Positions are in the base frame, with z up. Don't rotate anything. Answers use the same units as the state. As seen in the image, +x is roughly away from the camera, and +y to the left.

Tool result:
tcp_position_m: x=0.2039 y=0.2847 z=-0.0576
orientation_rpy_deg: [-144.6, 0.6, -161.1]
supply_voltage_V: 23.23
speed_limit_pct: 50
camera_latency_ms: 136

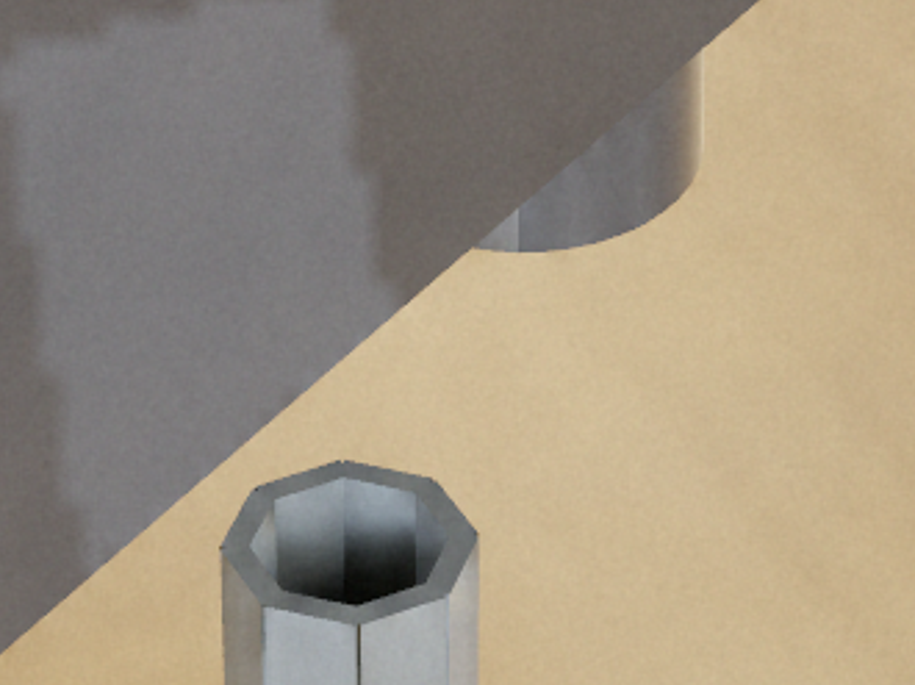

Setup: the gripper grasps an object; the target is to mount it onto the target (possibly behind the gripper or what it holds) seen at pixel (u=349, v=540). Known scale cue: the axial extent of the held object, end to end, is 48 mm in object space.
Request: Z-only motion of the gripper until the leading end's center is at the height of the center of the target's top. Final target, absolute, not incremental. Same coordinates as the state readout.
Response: x=0.2039 y=0.2847 z=-0.0827
